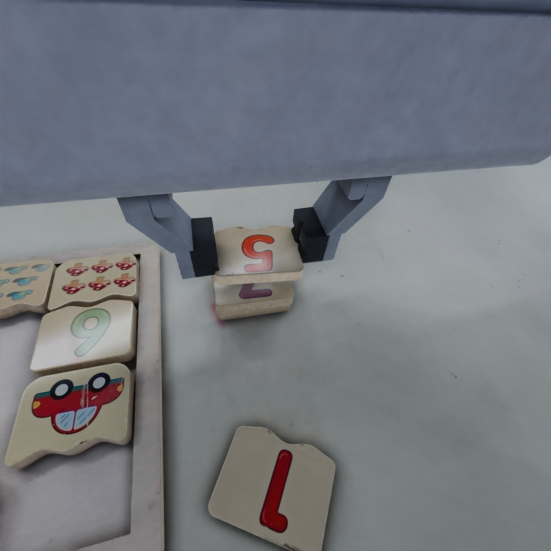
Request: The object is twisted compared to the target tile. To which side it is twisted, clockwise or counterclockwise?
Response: Clockwise

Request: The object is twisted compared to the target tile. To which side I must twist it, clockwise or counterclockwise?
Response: Counterclockwise

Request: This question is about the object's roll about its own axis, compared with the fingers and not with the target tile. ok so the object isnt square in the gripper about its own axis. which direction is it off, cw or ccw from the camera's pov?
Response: cw

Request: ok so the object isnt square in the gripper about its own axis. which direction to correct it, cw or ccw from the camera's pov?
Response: ccw

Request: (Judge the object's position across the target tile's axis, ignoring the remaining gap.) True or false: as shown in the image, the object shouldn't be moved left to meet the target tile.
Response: False
